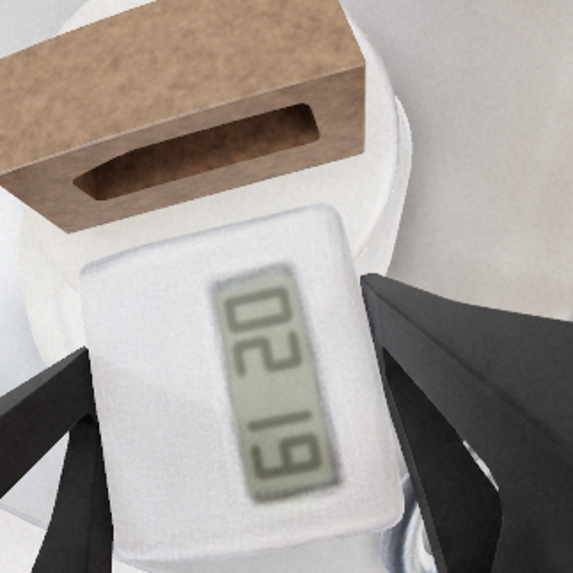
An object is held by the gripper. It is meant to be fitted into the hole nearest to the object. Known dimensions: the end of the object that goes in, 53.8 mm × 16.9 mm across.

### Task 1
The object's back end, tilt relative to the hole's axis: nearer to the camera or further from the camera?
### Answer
Further

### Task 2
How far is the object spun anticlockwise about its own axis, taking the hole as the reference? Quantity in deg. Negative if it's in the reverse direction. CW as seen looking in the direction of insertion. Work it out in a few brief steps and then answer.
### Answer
Across its leading end, its midline runs from [86, 267] to [336, 207]
Matched to the hole, that would run from [87, 267] to [336, 206]
So it's rolled about 1° clockwise
Final answer: -1
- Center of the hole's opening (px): [194, 154]
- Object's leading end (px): [207, 239]
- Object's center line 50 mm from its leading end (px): [254, 496]
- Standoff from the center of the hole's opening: 19.9 mm
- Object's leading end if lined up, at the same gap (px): [211, 241]
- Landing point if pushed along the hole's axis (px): [190, 151]
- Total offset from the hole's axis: 1.7 mm
